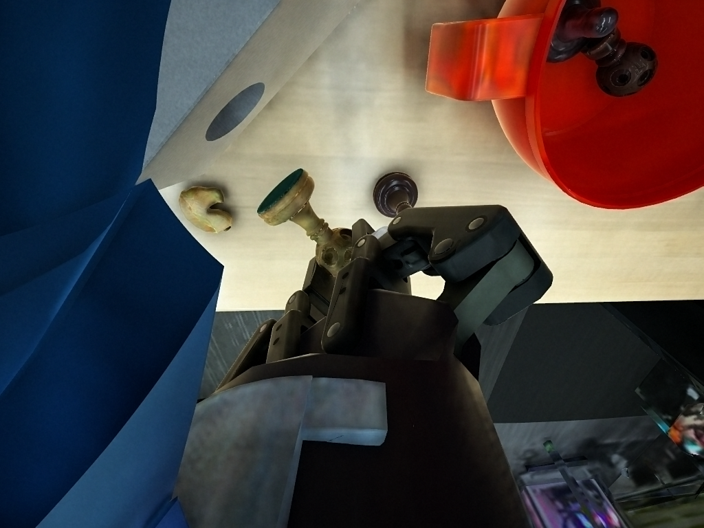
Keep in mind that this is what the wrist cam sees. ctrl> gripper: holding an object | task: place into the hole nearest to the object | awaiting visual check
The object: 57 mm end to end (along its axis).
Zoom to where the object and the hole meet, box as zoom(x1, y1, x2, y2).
zoom(170, 50, 430, 310)
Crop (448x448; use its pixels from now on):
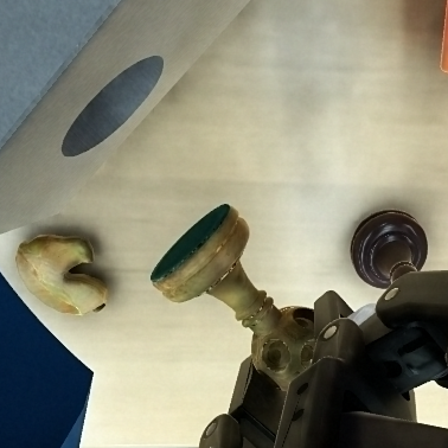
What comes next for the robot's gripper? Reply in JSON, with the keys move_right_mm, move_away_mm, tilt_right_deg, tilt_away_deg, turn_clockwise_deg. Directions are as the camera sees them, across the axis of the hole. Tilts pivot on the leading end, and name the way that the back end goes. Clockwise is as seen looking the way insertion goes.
{"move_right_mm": 9.7, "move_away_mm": -9.7, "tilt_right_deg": 0, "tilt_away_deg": -11, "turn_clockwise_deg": 0}
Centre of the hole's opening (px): (114, 107)
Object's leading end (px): (188, 240)
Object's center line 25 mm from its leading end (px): (249, 304)
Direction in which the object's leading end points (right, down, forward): [-0.63, -0.65, -0.43]
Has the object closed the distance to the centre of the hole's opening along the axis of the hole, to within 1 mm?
No
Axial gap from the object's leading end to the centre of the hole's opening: 34.0 mm
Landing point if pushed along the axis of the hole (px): (93, 142)
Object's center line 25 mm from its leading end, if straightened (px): (251, 306)
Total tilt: 11°
